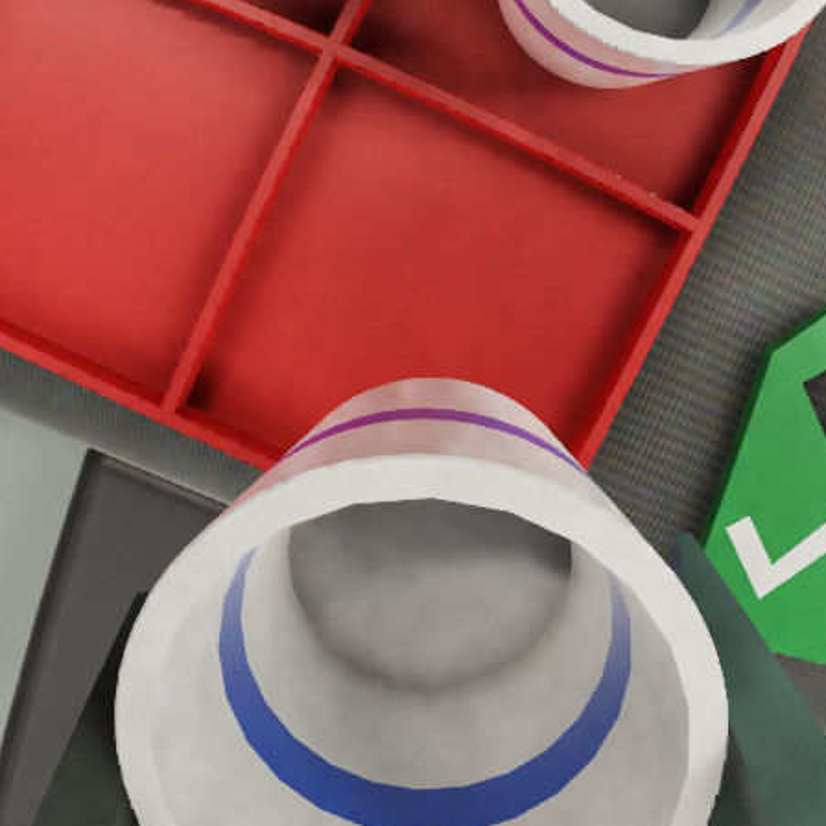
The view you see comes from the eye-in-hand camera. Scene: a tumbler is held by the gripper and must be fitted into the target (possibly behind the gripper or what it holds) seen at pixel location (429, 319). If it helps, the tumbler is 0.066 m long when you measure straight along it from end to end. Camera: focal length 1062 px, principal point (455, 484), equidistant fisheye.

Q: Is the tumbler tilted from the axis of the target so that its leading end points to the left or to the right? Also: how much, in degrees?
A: right, 1°
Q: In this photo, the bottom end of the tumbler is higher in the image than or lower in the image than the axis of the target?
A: lower
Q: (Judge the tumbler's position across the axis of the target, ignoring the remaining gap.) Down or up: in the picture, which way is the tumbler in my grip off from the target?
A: down
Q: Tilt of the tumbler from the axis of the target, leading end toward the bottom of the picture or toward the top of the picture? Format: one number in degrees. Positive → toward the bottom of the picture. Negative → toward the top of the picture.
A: 0
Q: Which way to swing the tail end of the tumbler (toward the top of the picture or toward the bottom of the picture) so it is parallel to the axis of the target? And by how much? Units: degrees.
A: 0°
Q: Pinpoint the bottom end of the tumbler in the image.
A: (431, 532)
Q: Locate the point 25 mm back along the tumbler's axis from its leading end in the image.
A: (428, 593)
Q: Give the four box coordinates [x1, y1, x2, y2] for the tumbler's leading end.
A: [276, 378, 586, 673]
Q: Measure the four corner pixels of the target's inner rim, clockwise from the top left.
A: (334, 55), (693, 231), (518, 572), (172, 413)
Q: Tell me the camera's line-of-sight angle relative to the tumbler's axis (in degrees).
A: 17°
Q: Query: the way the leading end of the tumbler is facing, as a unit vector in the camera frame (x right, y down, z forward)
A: [-0.01, -0.25, 0.97]
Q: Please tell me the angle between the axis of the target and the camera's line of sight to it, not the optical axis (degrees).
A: 6°
